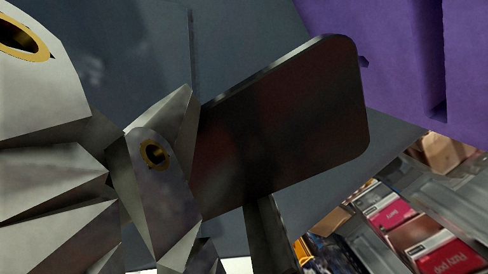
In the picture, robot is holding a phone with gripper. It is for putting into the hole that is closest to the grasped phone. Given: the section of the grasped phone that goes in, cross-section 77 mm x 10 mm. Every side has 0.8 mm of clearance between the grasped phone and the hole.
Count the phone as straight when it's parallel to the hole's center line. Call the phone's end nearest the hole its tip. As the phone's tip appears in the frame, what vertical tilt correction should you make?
Tip tilted up
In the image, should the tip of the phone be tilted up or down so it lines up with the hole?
up
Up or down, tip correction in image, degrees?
Up 15°
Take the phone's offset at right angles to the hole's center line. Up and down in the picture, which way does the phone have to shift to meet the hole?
Down
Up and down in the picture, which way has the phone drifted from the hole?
Up
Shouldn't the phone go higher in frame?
No
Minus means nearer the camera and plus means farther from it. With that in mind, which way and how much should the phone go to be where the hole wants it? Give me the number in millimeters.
+3 mm
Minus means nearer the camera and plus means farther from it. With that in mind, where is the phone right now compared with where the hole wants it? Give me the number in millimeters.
-3 mm
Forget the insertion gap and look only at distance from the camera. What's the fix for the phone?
Move it away from the camera.
